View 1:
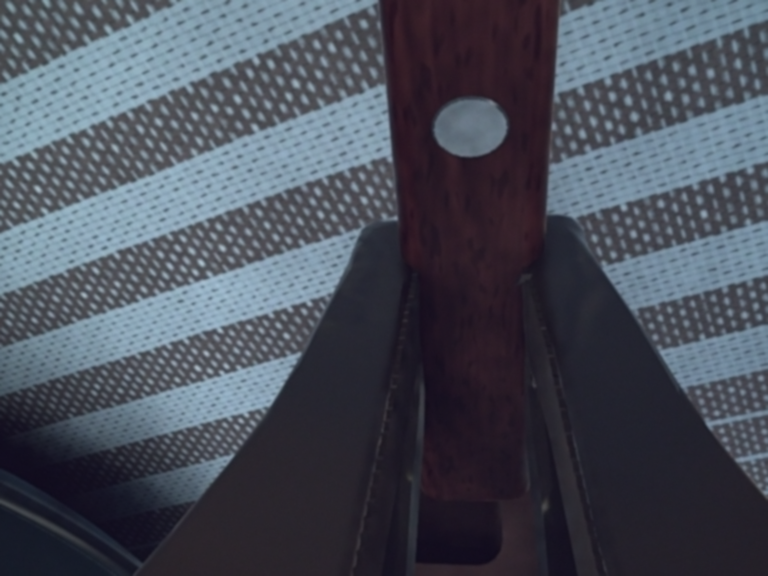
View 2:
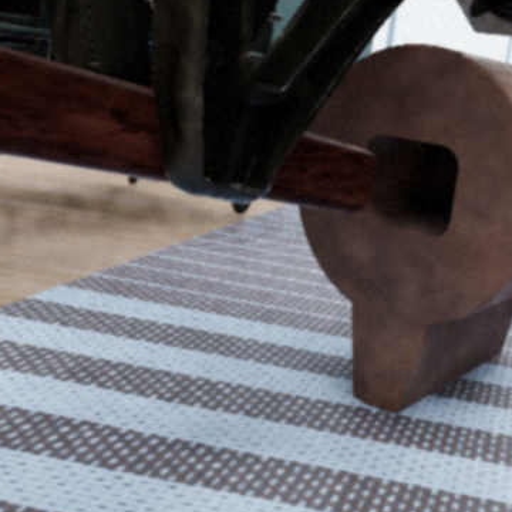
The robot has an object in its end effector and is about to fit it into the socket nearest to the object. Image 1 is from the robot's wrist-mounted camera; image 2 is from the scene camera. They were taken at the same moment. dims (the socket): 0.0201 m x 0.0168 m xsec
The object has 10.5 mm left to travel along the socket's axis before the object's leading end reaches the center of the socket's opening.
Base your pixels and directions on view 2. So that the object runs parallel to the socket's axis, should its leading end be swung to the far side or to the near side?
Near side
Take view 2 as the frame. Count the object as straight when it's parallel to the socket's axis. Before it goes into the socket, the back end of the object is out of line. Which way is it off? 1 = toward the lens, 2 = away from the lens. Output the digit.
1
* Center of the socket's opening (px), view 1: (431, 511)
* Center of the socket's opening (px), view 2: (406, 185)
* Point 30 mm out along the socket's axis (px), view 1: (423, 364)
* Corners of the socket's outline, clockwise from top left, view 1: (368, 463), (500, 466), (503, 566), (356, 561)
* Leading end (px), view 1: (474, 470)
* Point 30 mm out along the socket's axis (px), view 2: (295, 194)
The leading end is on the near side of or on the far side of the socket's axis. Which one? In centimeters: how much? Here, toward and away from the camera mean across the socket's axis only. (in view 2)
Far side, 0.58 cm
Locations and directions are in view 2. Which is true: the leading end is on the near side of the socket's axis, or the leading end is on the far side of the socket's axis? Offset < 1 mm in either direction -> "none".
Far side
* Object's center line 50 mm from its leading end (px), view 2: (85, 121)
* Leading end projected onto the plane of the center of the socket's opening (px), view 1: (474, 516)
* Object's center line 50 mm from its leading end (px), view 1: (471, 201)
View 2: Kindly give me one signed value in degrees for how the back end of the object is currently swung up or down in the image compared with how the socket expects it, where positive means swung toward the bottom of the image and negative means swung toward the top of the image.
-9°
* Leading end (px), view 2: (344, 178)
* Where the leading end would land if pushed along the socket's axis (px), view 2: (379, 176)
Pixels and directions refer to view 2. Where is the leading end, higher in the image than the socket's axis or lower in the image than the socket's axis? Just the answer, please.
Higher
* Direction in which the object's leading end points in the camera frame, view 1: [0.09, 0.65, 0.76]
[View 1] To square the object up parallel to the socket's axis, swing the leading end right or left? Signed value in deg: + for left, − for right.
1
